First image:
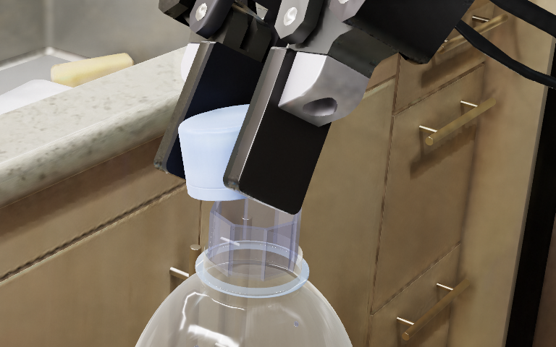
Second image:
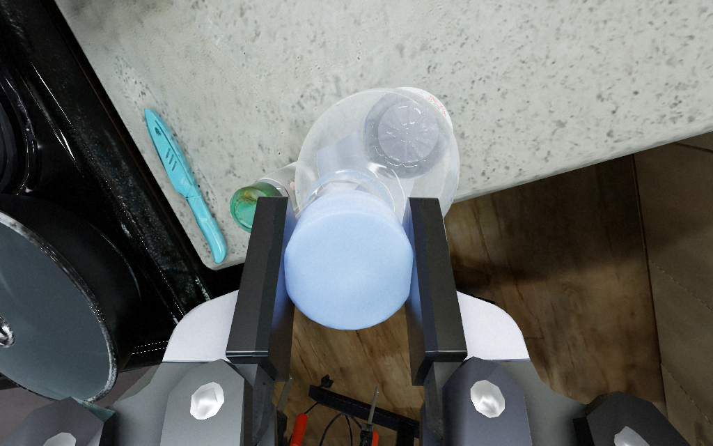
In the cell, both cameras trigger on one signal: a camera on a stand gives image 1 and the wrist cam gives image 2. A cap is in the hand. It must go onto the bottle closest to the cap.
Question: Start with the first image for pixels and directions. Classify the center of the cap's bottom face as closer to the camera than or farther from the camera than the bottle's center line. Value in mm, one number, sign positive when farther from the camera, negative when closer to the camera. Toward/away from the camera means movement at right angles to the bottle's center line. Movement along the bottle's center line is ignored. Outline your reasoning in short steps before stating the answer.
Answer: The first image: leading end at [244, 183], bottle at [256, 209]
The second image: leading end at [349, 244], bottle at [332, 235]
Let g be the gap along the axis, d the offset away from the first image's camera, and s the offset to the right in the first image
s ≈ -3.7 mm
In the first image it looks 6.6 mm out along the axis: 0.9 g + 0.43 d = 6.6
In the second image it looks 5.1 mm across the axis (right is positive): 1.0 d - 0.03 s = 5.1
Solving: g = 4.9 mm, d = 5.0 mm
Answer: 5.0
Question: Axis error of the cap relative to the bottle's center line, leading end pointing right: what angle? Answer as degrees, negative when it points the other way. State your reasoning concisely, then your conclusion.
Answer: Leading end at [244, 183]
10 mm back along its center line: [238, 147]
If it were straight, that would be at [246, 149]
The difference has a component of 8.2 px left
At about 3.81 px/mm, that's 8.2 / 3.81 = 2.2 mm
Its tail end leans asin(2.2 / 10) = 13° that way, so its leading end points right
Answer: 13
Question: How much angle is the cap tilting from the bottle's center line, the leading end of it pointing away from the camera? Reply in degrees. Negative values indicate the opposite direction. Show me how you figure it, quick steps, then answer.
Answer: Leading end at [244, 183]
10 mm back along its center line: [238, 147]
If it were straight, that would be at [246, 149]
The difference has a component of 2.2 px farther from the camera
At about 1.46 px/mm, that's 2.2 / 1.46 = 1.5 mm
Its tail end leans asin(1.5 / 10) = 9° that way, so its leading end points closer to the camera
Answer: -9
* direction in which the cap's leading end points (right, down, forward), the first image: [0.15, 0.96, 0.25]
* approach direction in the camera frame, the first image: [-0.07, 0.91, 0.40]
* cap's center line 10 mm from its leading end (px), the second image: [349, 258]
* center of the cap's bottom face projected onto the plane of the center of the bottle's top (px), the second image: [353, 236]
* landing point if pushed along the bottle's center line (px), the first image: [242, 200]
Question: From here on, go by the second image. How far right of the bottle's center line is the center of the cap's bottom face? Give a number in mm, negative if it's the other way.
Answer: 6.2
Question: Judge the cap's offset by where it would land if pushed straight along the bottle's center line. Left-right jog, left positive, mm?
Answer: 6.2 mm
